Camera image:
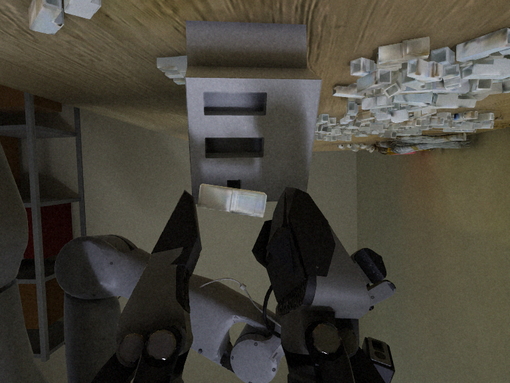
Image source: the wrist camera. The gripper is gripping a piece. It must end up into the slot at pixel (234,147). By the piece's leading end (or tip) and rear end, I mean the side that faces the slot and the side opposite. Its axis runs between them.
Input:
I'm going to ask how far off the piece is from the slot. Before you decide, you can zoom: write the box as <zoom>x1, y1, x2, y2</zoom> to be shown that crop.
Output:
<zoom>170, 100, 310, 240</zoom>
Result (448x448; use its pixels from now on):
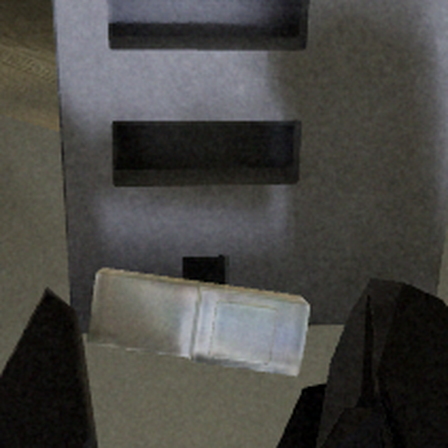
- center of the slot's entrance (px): [207, 153]
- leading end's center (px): [197, 316]
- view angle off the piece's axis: 7°
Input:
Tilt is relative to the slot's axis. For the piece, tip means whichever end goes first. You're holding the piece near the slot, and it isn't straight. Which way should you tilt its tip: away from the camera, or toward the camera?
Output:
toward
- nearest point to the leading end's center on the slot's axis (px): [224, 234]
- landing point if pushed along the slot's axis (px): [184, 227]
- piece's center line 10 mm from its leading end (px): [198, 326]
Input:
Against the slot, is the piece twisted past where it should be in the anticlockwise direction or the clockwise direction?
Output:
clockwise
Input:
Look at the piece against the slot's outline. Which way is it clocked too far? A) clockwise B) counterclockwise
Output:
A
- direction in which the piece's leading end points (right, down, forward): [-0.08, -0.10, 0.99]
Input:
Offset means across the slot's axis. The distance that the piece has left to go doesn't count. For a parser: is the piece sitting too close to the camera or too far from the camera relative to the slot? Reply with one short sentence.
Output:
It is too far from the camera.
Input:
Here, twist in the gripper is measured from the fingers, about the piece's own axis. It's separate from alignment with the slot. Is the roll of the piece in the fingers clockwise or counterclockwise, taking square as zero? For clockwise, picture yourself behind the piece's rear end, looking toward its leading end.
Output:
clockwise
